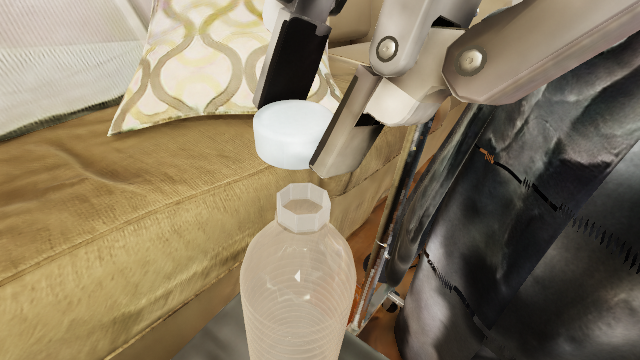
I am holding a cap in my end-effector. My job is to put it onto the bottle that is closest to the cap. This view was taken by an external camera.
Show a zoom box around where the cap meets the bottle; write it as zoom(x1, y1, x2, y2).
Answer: zoom(190, 80, 360, 250)
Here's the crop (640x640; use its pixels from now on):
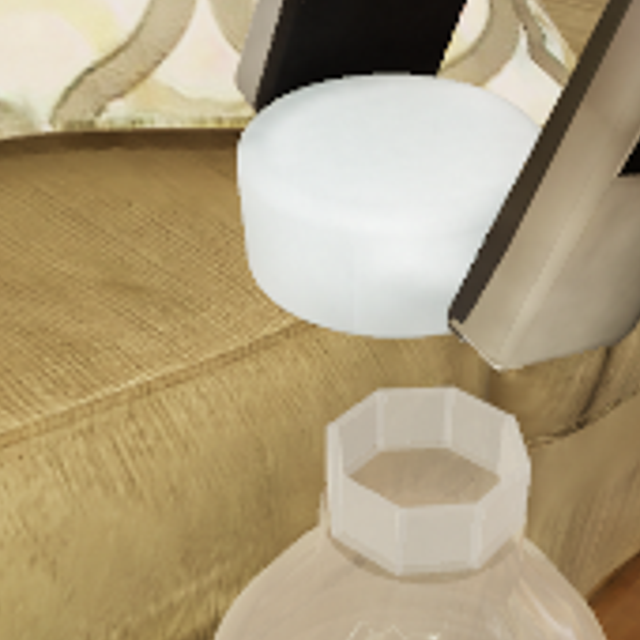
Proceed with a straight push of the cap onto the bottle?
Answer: Not yet. Swing the cap's back end 3° right and 3° away from the camera, pivoting on its lower end. Shift the cap 4.5 mm right. Then slide it straight on.
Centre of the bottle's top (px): (427, 445)
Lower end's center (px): (397, 250)
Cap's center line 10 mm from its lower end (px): (396, 162)
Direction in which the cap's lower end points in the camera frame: [-0.04, 0.77, 0.64]
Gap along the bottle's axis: 26.0 mm
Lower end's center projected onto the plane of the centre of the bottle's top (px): (389, 445)
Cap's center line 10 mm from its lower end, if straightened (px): (401, 160)
